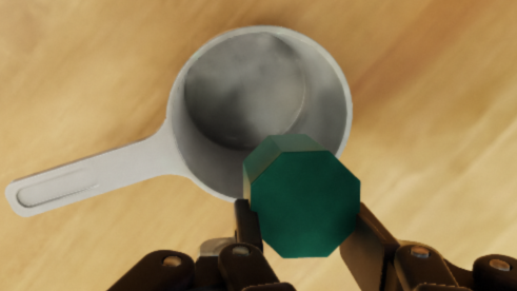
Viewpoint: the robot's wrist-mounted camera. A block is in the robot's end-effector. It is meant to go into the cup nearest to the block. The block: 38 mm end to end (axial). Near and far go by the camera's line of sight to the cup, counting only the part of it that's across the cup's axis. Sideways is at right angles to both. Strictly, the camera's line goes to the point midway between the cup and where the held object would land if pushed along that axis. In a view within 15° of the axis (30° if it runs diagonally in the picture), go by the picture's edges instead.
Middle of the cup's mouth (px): x=260, y=121
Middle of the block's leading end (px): x=287, y=177
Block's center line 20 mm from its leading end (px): x=295, y=190
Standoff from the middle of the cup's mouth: 22 mm
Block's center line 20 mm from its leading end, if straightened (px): x=297, y=199
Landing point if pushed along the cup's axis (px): x=277, y=158
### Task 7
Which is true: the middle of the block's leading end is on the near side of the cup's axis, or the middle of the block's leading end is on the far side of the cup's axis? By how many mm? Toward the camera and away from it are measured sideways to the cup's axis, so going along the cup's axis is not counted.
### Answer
20 mm to the far side
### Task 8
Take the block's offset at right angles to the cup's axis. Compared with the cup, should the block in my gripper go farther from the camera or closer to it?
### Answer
It should go closer to the camera.
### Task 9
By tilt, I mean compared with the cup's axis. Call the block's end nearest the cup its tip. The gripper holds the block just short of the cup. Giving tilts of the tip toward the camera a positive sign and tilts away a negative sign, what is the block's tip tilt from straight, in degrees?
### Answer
-10°
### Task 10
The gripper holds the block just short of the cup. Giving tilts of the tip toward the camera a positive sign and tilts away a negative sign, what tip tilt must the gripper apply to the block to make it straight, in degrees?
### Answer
+10°
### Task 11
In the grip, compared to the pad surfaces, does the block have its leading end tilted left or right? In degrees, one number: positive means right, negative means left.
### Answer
0
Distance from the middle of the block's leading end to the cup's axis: 20 mm
